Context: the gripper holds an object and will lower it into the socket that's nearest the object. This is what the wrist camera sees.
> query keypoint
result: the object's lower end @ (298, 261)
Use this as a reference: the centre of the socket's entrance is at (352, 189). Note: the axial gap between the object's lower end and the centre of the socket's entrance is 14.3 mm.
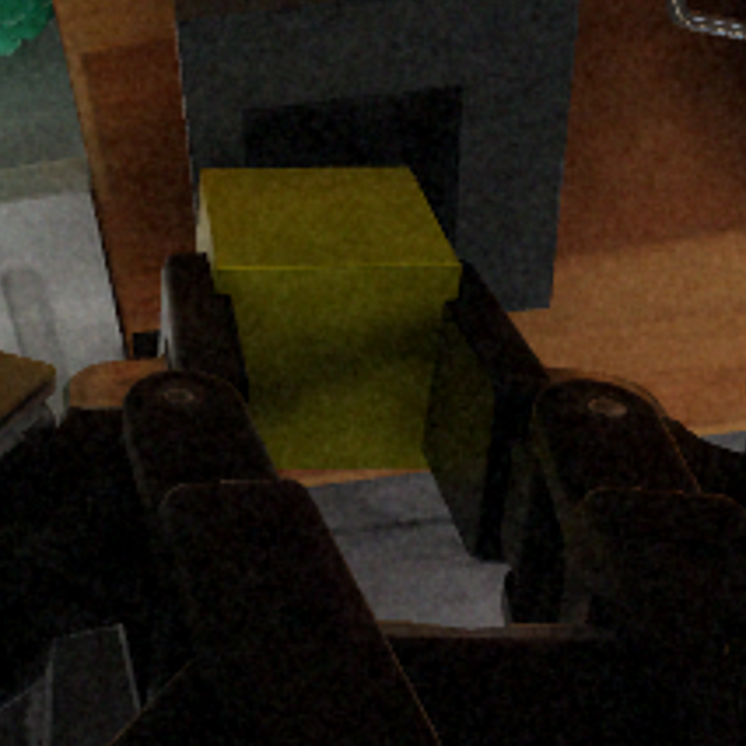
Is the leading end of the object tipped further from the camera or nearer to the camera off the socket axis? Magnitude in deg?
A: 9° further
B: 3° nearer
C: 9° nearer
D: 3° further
A
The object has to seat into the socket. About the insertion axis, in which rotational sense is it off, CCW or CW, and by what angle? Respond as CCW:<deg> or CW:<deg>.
CW:7
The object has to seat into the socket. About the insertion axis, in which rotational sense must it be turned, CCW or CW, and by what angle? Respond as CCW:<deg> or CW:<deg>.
CCW:7
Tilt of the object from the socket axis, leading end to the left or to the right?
Left
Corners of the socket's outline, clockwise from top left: (241, 110), (462, 84), (455, 262), (254, 283)
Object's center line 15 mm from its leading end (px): (314, 316)
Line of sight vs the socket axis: 36°
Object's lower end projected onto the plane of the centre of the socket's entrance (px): (285, 204)
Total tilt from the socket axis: 9°
